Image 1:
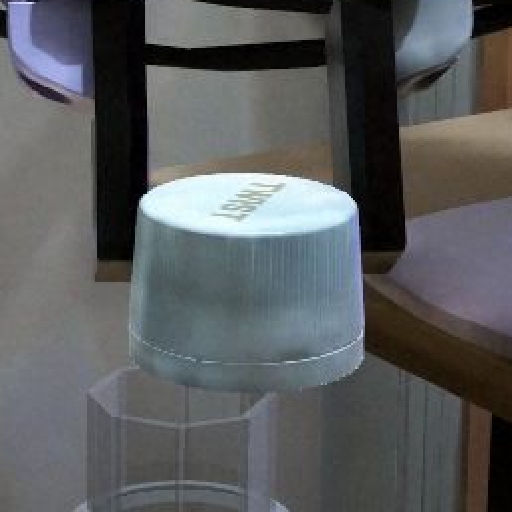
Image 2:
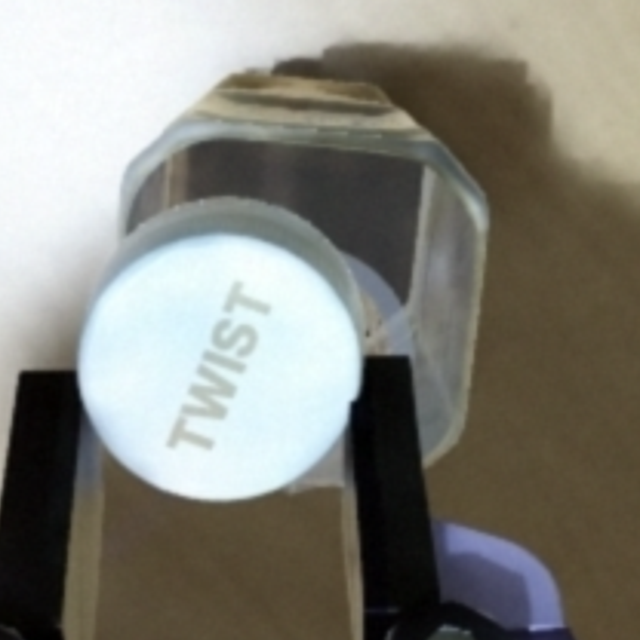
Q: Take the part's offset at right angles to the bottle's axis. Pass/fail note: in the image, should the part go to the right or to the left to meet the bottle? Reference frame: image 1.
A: To the left

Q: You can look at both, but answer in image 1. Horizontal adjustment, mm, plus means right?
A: -8.7 mm

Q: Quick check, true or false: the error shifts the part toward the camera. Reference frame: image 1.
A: True

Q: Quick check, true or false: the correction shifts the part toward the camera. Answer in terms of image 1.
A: False

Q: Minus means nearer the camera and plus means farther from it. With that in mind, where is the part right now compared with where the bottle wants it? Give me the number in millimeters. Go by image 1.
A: -10.0 mm
